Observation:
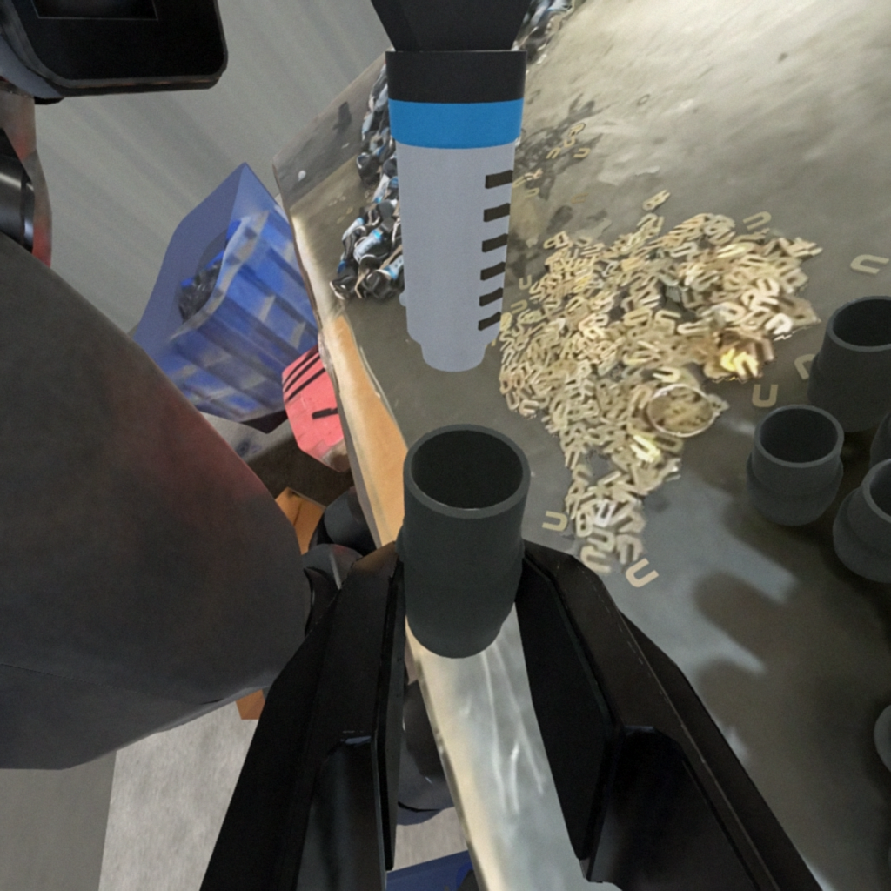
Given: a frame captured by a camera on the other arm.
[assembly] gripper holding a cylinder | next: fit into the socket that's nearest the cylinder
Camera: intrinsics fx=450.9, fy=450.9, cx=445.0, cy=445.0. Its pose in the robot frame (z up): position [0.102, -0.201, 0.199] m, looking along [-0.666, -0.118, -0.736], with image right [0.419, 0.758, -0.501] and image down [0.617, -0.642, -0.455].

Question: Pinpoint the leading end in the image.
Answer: [453, 355]
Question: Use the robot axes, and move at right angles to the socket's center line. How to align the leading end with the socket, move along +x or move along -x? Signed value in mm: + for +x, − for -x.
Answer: 12.8
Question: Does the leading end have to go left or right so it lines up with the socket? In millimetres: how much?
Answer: 3.2 mm right
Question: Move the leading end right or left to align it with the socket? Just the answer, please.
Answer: Right
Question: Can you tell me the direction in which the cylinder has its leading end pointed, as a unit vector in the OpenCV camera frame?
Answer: [0.00, 0.75, 0.67]
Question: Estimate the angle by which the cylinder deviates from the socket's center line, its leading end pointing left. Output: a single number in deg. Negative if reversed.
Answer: -1
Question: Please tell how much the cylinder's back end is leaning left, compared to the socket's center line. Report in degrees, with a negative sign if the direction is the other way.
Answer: 1
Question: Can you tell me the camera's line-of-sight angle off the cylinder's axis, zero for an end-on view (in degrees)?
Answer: 60
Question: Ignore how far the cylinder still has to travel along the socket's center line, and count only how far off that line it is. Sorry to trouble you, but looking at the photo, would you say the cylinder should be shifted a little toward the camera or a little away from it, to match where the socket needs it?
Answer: toward
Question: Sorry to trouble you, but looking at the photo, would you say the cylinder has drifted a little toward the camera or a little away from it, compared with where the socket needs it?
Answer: away
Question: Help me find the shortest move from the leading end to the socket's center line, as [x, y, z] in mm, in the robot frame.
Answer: [12.8, -2.6, 1.8]
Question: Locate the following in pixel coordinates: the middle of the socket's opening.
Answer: [467, 464]
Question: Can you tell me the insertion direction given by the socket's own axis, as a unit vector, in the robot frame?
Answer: [0.00, -0.57, -0.82]
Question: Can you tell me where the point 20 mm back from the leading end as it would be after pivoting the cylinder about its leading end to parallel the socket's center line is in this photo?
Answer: [457, 226]
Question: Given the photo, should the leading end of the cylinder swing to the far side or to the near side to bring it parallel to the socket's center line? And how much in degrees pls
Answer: 1° to the far side
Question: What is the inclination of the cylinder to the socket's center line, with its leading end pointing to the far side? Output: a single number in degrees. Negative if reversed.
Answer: -1
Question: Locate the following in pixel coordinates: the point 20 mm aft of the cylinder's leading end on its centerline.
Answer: [454, 226]
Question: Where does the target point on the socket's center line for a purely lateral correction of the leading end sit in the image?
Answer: [471, 403]
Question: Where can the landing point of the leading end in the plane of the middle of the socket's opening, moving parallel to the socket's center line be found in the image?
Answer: [451, 414]
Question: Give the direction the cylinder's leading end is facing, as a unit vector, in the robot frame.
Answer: [0.02, -0.56, -0.83]
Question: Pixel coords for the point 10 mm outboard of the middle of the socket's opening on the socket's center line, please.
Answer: [470, 416]
